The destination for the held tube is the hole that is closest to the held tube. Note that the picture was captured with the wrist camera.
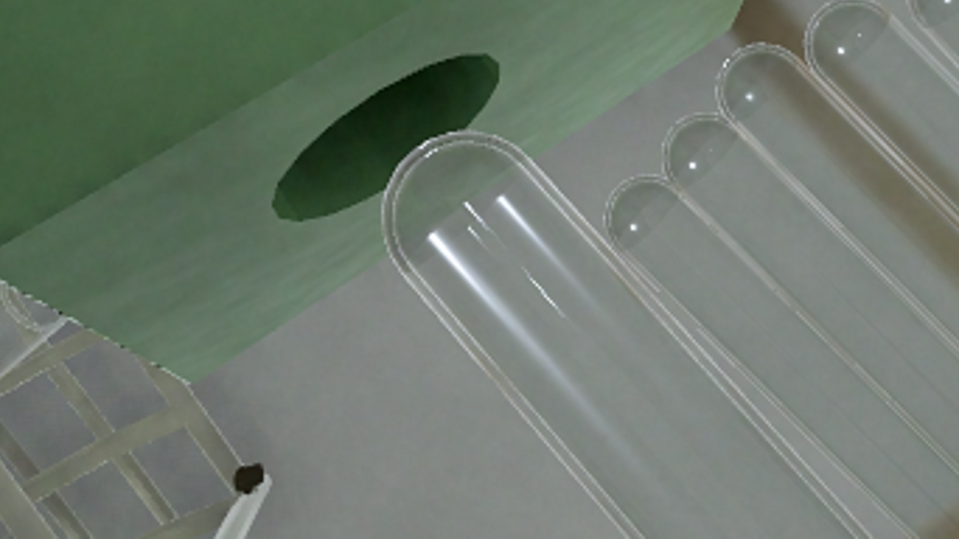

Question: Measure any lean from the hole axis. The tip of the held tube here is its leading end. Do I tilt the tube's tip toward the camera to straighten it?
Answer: No.
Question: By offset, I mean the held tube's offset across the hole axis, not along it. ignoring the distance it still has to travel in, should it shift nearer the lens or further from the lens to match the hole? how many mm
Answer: nearer the lens, 2.5 mm
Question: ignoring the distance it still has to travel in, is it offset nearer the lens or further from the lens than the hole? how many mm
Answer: further from the lens, 2.5 mm
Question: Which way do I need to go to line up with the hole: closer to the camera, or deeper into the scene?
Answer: Closer to the camera.
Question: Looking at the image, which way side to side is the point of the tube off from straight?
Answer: Left
